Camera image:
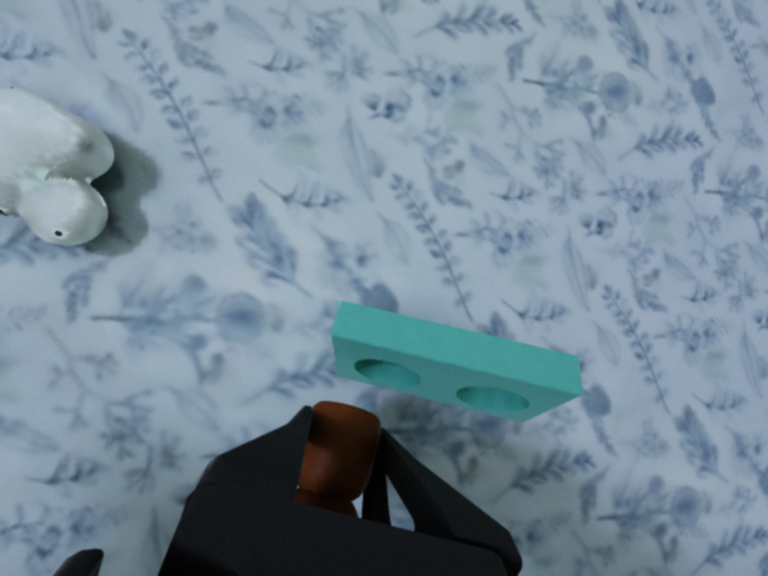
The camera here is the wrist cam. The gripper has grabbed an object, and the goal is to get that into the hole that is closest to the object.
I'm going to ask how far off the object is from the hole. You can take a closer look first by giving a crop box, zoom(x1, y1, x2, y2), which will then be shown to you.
zoom(230, 286, 520, 576)
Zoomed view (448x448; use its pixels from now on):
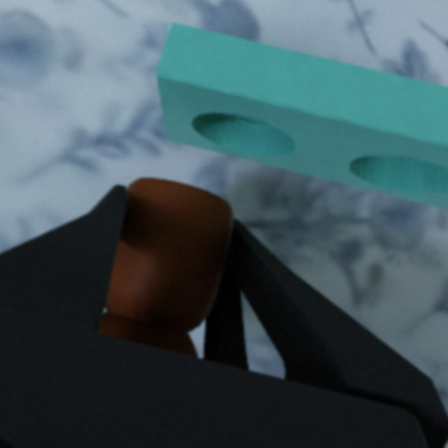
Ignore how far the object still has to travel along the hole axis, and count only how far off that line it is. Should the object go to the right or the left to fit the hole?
It should go to the right.
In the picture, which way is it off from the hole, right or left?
left
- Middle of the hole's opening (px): (243, 135)
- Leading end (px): (182, 194)
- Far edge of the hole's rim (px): (237, 150)
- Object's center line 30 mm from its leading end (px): (149, 313)
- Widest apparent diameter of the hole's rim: 107 px
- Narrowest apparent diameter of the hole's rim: 35 px
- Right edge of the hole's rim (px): (294, 149)
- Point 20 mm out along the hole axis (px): (227, 202)
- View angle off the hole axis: 72 degrees
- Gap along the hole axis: 0.0212 m
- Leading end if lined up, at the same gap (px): (226, 206)
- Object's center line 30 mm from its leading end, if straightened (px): (149, 313)
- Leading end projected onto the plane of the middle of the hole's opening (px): (202, 124)
